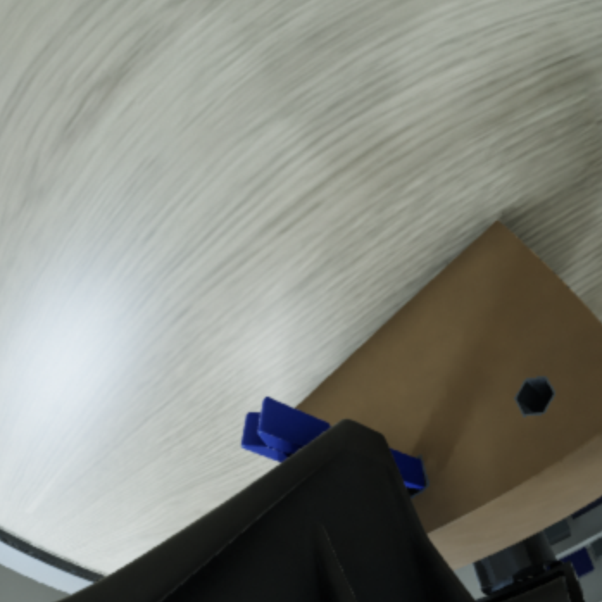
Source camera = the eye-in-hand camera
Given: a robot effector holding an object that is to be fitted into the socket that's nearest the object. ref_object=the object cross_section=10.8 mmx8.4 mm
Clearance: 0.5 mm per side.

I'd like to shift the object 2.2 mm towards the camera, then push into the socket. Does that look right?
Not yet. That move goes the wrong way. Roll the object 9° counterclockwise, as seen from its back end. Shift the object 2.2 mm away from the camera. Then slide it straight in.
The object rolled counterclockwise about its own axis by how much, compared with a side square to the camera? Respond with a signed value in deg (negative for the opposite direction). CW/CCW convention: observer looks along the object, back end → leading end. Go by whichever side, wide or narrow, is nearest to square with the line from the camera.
32
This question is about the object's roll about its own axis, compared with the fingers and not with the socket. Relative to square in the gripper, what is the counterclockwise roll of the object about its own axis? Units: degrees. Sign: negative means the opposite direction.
-10
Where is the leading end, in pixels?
[408, 480]
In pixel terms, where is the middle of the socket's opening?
[406, 481]
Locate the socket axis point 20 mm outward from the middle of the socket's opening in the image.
[349, 463]
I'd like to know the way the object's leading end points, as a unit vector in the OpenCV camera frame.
[0.73, 0.43, 0.53]
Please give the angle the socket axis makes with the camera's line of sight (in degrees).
44
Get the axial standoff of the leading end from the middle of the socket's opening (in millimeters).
1.9
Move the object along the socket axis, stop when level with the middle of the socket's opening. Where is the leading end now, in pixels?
[412, 481]
